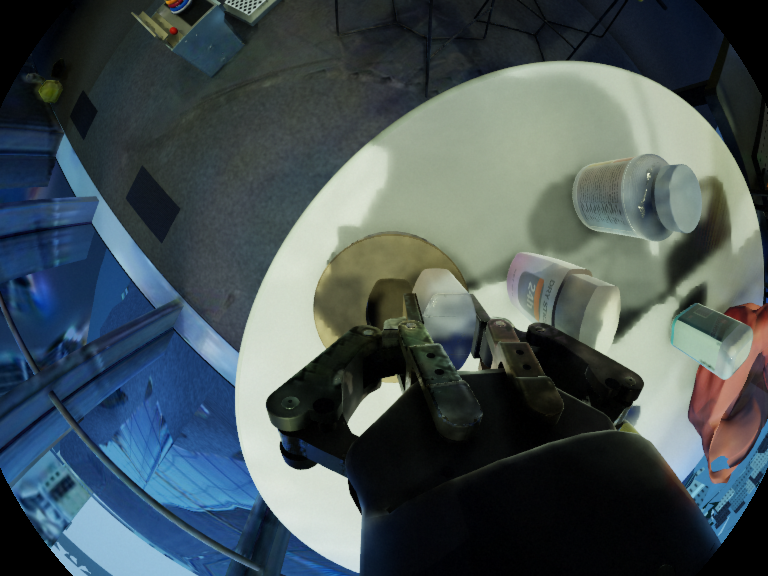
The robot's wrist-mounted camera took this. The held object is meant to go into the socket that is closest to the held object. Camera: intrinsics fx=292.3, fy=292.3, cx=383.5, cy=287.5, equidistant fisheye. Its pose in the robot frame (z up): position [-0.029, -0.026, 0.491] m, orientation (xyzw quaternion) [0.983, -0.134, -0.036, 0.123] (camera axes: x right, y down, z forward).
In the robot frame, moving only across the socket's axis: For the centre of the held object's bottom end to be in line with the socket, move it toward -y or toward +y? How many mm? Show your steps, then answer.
Move to the right ≈ -27.5 mm, along [1.00, -0.09, 0.00]
Move further from the camera ≈ 4.9 mm, along [-0.09, -1.00, 0.00]
y: -27.5 × -0.09 + 4.9 × -1.0 = -2.4 mm
Answer: 2.4 mm -y

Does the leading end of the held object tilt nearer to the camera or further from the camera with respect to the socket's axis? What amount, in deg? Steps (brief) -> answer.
If it were straight, the held object would be seen about 19° from end-on
It's seen about 26° from end-on
Its tail end leans 26 - 19 = 7° further from the camera, so its leading end points nearer to the camera
Answer: 7 degrees nearer

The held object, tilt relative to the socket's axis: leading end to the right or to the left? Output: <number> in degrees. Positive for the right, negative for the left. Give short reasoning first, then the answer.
Leading end at [433, 303]
30 mm back along its center line: [443, 325]
If it were straight, that would be at [440, 320]
The difference has a component of 2.0 px to the right
At about 1.88 px/mm, that's 2.0 / 1.88 = 1.1 mm
Its tail end leans asin(1.1 / 30) = 2° that way, so its leading end points to the left
Answer: -2

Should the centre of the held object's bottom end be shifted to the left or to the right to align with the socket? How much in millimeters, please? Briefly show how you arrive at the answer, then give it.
Leading end at [433, 303], socket at [391, 315]
Gap along the axis ≈ 5.0 mm
Pushed straight in, it lands at [432, 300]
Its miss has a component of 42.9 px to the right
Scale that way ≈ 1.56 px/mm
Offset = 42.9 / 1.56 = 27.5 mm
Answer: 27.5 mm left

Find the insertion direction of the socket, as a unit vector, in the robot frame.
[0.00, 0.00, -1.00]

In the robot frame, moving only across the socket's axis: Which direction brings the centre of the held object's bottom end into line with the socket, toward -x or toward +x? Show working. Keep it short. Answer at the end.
Move to the right ≈ -27.5 mm, along [1.00, -0.09, 0.00]
Move further from the camera ≈ 4.9 mm, along [-0.09, -1.00, 0.00]
x: -27.5 × 1.0 + 4.9 × -0.09 = -27.9 mm
Answer: -x

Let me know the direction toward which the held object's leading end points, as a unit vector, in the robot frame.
[-0.03, 0.12, -0.99]

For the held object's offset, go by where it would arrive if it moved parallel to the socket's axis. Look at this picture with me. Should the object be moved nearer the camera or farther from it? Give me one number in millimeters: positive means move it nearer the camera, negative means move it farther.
-4.9 mm

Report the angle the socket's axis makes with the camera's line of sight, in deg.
20

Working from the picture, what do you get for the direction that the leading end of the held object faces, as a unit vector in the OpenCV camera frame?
[-0.02, -0.35, 0.94]
